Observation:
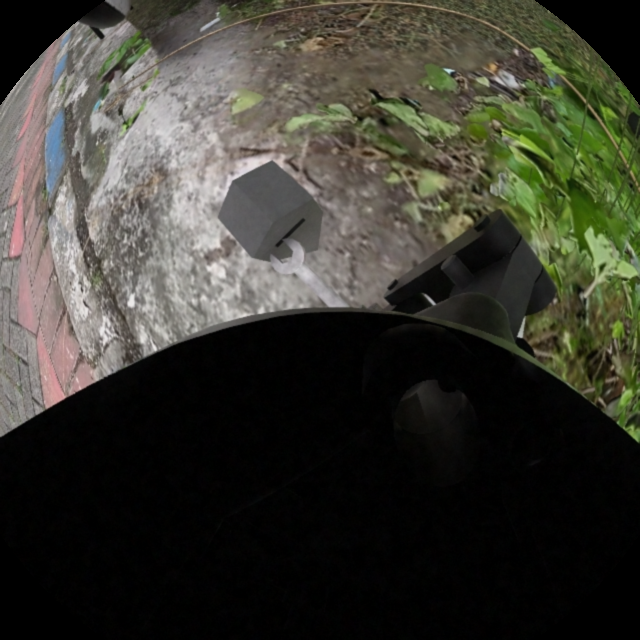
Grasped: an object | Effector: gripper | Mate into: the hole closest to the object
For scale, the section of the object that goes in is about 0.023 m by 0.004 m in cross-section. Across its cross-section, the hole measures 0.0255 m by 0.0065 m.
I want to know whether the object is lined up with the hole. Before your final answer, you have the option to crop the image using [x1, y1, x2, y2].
[200, 200, 340, 340]
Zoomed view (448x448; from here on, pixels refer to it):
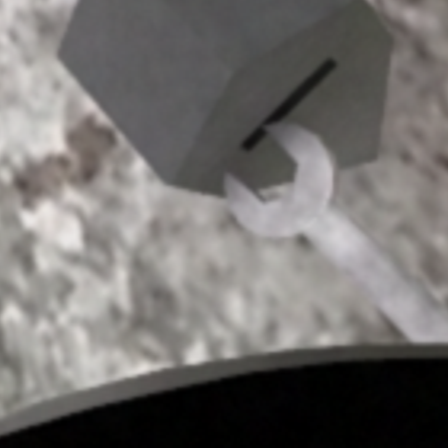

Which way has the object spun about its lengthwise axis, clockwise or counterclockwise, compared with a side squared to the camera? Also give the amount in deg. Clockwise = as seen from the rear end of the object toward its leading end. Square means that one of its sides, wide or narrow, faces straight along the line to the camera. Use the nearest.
counterclockwise, 12°

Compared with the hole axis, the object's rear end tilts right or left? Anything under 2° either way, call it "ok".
right

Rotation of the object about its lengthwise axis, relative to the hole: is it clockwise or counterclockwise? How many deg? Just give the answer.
counterclockwise, 3°

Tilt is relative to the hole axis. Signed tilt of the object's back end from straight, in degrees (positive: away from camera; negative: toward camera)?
-3°

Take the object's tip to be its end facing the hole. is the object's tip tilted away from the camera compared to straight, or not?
yes
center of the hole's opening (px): (287, 105)
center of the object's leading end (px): (246, 148)
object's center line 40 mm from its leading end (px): (389, 286)
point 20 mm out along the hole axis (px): (353, 176)
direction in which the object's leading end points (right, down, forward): [-0.70, -0.70, 0.12]
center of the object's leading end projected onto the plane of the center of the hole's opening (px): (243, 144)
